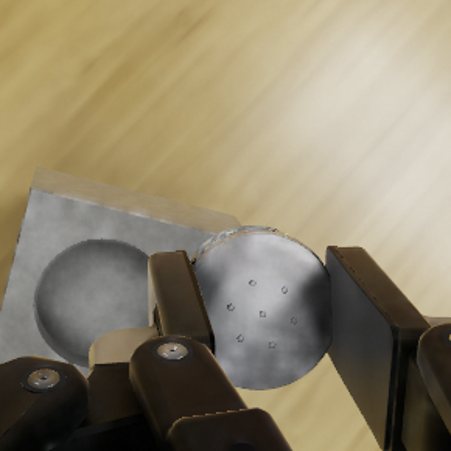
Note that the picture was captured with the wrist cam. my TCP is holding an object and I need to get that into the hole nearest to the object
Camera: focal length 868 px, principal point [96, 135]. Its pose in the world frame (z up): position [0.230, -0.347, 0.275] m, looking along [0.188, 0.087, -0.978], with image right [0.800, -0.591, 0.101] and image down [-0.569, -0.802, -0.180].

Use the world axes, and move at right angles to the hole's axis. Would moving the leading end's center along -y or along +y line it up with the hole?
+y

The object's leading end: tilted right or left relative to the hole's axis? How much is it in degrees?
Left, 3°

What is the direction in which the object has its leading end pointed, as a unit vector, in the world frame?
[0.18, 0.12, -0.98]

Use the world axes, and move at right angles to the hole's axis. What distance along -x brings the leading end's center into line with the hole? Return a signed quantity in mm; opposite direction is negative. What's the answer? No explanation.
30

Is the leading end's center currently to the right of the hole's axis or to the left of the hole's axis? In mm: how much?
Right, 32 mm

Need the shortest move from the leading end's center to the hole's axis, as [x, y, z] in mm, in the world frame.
[-30.4, 6.9, -7.1]

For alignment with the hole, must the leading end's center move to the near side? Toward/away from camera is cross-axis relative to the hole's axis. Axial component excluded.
No

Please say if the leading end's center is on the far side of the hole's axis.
No

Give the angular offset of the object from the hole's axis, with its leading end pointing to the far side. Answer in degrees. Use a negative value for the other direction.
8

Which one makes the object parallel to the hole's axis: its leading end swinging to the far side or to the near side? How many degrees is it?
Near side, 8°

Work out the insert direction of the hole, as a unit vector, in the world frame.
[0.27, 0.23, -0.94]
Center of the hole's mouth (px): [101, 304]
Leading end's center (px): [251, 302]
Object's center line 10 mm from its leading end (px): [262, 313]
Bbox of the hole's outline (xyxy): [33, 238, 169, 369]
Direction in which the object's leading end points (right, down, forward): [-0.02, -0.02, 1.00]
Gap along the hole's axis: 34 mm
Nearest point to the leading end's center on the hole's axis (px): [104, 365]
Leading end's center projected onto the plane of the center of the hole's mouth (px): [224, 251]
